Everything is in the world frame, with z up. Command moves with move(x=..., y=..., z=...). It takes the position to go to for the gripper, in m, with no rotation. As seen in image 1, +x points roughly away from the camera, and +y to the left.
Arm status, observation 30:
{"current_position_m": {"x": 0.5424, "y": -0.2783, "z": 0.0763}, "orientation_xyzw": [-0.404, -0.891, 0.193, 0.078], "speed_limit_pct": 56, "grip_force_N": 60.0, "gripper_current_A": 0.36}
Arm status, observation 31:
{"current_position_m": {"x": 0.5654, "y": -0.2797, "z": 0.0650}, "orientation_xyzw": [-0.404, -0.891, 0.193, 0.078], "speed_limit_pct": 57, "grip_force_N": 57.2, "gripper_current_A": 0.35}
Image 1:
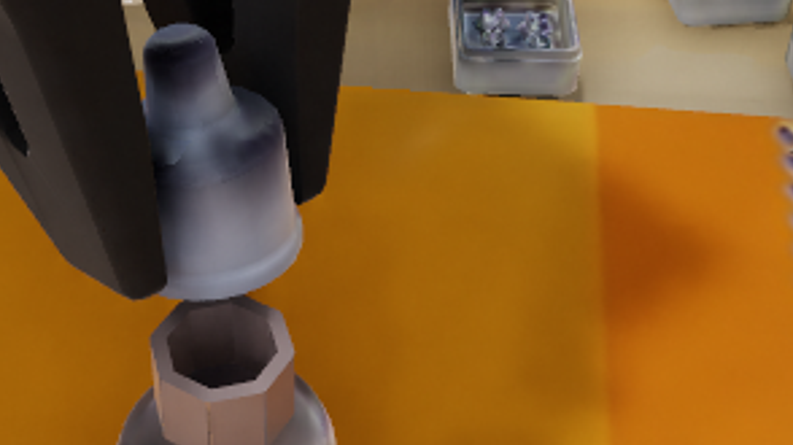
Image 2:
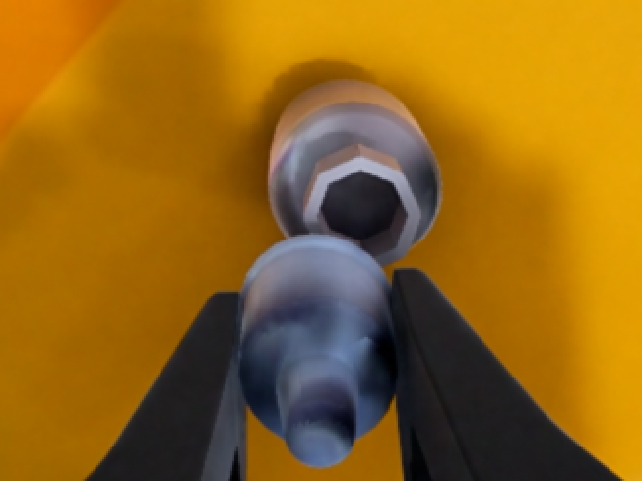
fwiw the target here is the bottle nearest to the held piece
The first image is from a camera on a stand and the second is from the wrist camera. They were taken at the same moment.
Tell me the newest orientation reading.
[-0.404, -0.891, 0.193, 0.078]

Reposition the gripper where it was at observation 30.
move(x=0.5424, y=-0.2783, z=0.0763)
